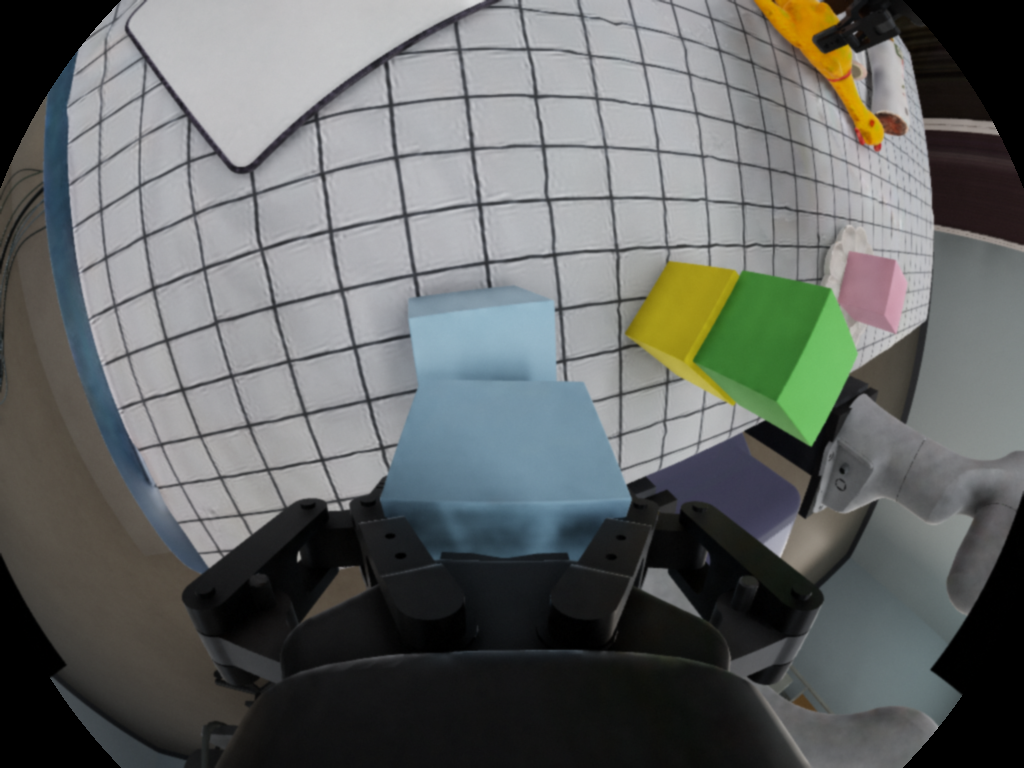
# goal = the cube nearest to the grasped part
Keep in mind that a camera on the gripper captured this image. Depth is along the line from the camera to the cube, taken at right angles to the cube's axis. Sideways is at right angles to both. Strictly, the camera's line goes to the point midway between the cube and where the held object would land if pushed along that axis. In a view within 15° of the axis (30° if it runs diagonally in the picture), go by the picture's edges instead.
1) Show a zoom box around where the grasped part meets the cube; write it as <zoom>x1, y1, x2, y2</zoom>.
<zoom>250, 270, 710, 730</zoom>
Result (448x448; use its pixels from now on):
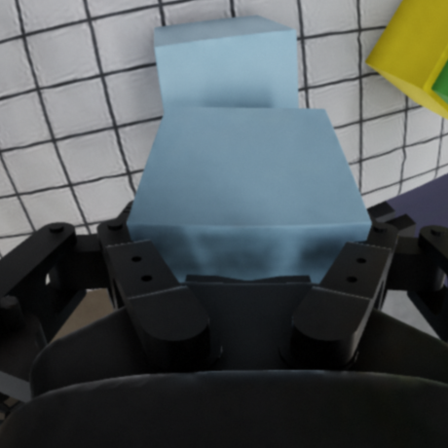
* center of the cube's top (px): (233, 105)
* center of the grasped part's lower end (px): (244, 172)
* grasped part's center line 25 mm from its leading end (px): (245, 208)
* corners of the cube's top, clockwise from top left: (152, 47), (297, 28), (300, 154), (175, 178)
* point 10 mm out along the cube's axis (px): (238, 112)
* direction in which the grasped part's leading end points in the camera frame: [-0.04, -0.48, 0.88]
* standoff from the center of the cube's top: 2.3 cm
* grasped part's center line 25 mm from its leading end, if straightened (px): (258, 200)
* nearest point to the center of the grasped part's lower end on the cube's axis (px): (244, 122)
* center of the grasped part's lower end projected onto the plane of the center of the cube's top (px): (234, 150)
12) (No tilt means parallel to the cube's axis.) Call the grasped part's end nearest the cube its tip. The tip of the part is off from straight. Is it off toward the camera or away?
toward
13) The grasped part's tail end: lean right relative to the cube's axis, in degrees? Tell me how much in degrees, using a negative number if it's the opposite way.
-15.0
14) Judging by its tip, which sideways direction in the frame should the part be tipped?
Left
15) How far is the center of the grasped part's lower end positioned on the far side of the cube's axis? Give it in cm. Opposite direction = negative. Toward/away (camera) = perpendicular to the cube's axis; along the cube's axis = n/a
+2.3
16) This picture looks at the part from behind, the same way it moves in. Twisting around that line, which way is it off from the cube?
Clockwise.
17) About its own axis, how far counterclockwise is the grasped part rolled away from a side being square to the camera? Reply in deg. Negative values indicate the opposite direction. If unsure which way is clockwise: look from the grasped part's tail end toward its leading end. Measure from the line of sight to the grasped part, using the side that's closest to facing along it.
-2.0
